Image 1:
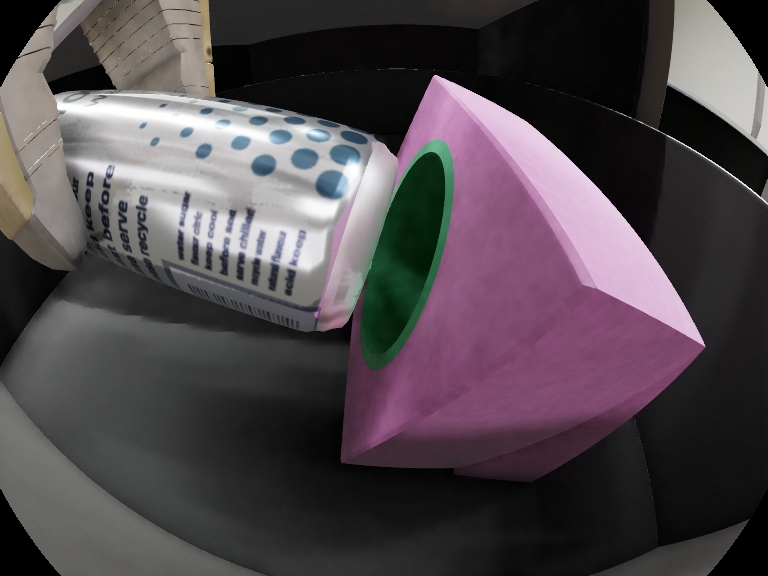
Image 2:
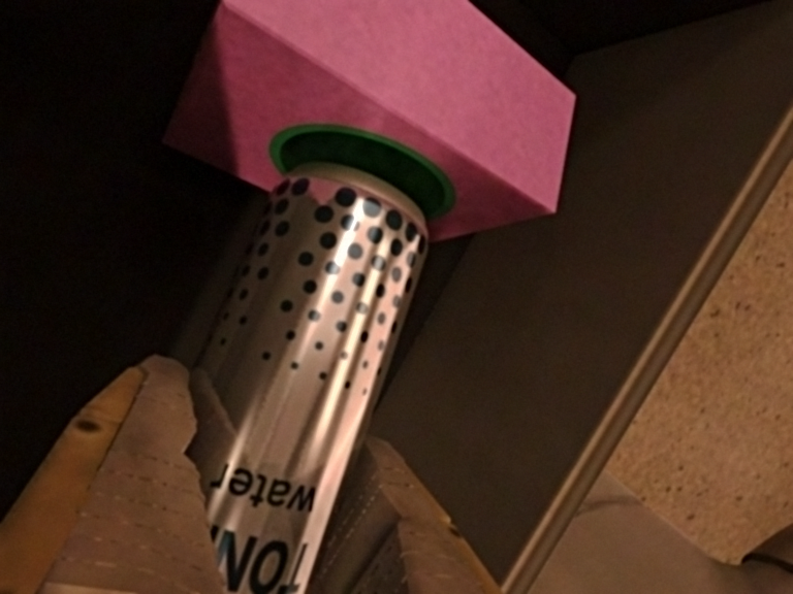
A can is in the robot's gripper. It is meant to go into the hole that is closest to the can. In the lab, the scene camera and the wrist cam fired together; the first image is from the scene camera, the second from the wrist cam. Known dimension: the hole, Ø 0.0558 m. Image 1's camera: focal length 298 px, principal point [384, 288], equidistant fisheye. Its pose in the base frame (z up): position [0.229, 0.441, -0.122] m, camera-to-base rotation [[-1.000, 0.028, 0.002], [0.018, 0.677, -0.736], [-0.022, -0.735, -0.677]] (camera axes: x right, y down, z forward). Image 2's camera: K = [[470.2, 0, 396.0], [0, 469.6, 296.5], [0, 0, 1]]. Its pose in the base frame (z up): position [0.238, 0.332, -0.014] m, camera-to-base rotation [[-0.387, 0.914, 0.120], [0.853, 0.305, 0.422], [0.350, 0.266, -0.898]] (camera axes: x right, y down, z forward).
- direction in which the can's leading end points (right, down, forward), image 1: [0.94, 0.29, 0.16]
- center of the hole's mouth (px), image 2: [362, 181]
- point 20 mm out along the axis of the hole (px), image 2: [347, 237]
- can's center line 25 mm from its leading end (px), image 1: [278, 214]
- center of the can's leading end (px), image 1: [369, 242]
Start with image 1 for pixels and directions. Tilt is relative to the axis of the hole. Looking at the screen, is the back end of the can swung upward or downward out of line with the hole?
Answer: upward
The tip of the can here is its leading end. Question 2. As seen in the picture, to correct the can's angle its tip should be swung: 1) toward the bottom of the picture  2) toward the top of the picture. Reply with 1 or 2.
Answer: 2
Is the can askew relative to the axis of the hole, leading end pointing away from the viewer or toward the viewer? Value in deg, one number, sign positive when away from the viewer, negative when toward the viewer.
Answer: -5
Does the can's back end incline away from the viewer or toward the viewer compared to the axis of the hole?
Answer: away
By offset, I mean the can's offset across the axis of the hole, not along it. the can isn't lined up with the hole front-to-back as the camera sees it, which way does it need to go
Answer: back, away from the camera
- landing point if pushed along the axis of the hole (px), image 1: [395, 250]
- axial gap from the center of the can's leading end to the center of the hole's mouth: 7 mm
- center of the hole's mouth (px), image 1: [394, 251]
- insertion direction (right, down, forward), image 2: [0.23, -0.95, 0.22]
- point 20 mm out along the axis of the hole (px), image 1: [322, 230]
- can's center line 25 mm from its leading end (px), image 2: [332, 270]
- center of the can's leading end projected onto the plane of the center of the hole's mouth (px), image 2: [364, 181]
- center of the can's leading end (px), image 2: [359, 202]
